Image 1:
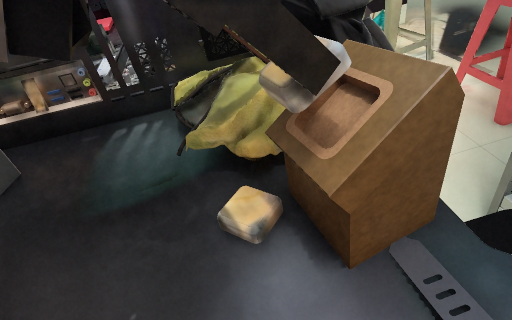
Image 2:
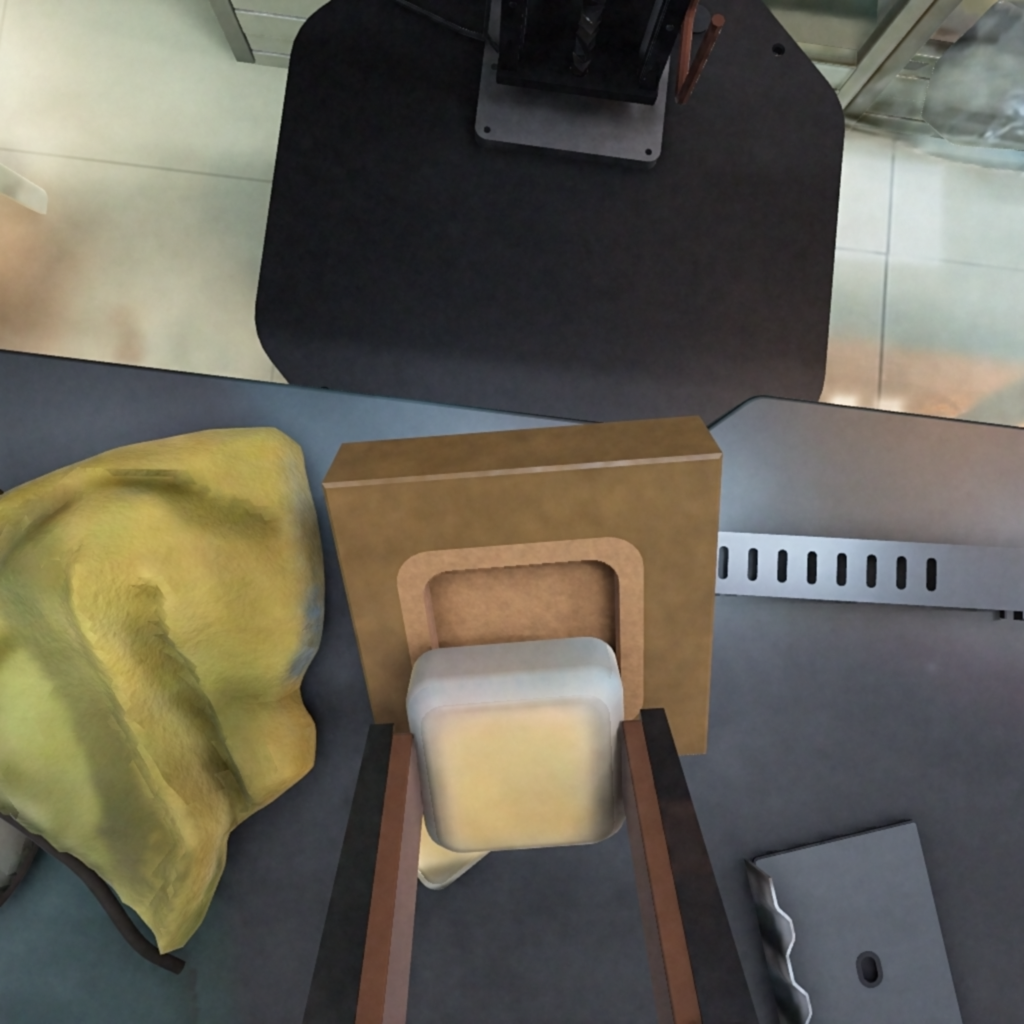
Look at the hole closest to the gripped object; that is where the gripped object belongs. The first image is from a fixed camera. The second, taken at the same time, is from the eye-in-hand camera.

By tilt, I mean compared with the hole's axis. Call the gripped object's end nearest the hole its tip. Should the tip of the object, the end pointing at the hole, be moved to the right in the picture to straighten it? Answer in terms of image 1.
Yes
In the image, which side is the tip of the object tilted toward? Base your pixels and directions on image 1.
Left
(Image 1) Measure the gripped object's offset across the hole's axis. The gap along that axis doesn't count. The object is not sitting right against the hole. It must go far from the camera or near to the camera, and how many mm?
Near to the camera, by 2 mm.
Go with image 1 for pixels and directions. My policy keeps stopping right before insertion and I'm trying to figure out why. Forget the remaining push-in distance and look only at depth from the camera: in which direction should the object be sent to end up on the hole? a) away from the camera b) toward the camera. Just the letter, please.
b
